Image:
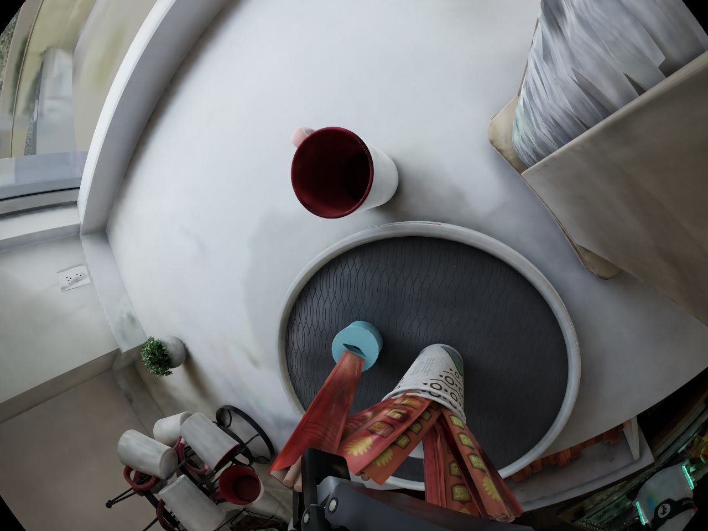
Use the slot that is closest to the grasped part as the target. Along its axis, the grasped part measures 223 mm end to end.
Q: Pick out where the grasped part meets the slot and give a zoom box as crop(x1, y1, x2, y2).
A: crop(310, 320, 410, 420)
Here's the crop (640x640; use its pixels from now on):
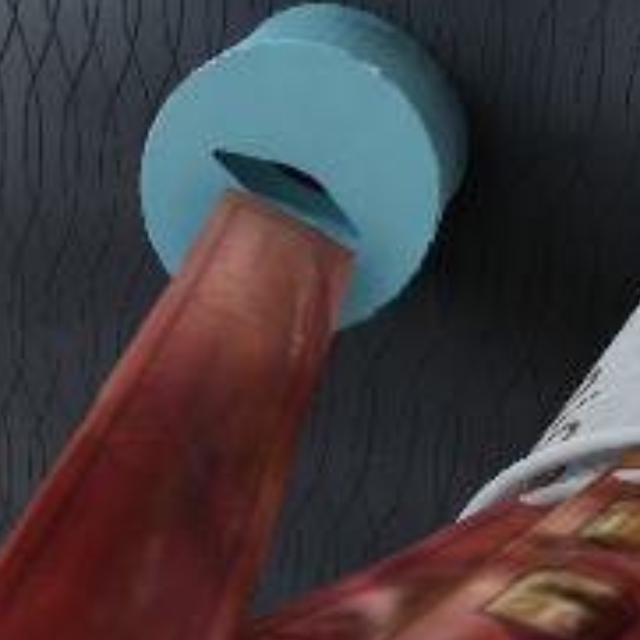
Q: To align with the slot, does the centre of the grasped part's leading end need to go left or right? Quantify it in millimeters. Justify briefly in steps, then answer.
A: Leading end at [292, 218], slot at [288, 191]
Gap along the axis ≈ 1.5 mm
Pushed straight in, it lands at [293, 216]
Its miss has a component of 4.9 px right
Scale that way ≈ 5.61 px/mm
Offset = 4.9 / 5.61 = 0.9 mm
Answer: left, 0.9 mm
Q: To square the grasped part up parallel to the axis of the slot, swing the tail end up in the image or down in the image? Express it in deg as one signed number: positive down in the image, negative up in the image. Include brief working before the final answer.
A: Leading end at [292, 218]
50 mm back along its center line: [253, 307]
If it were straight, that would be at [244, 281]
The difference has a component of 25.2 px down in the image
At about 6.39 px/mm, that's 25.2 / 6.39 = 3.9 mm
Its tail end leans asin(3.9 / 50) = 4° that way, so its leading end points up in the image
Answer: -4
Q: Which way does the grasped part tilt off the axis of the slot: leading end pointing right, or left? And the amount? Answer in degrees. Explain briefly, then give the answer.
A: Leading end at [292, 218]
50 mm back along its center line: [253, 307]
If it were straight, that would be at [244, 281]
The difference has a component of 8.2 px right
At about 6.58 px/mm, that's 8.2 / 6.58 = 1.2 mm
Its tail end leans asin(1.2 / 50) = 1° that way, so its leading end points left
Answer: left, 1°
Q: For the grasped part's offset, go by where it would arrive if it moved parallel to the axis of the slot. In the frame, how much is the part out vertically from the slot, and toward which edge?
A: 4.6 mm, toward the bottom edge
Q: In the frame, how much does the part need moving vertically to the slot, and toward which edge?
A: 4.6 mm, toward the top edge
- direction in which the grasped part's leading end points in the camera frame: [0.12, 0.03, 0.99]
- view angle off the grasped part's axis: 17°
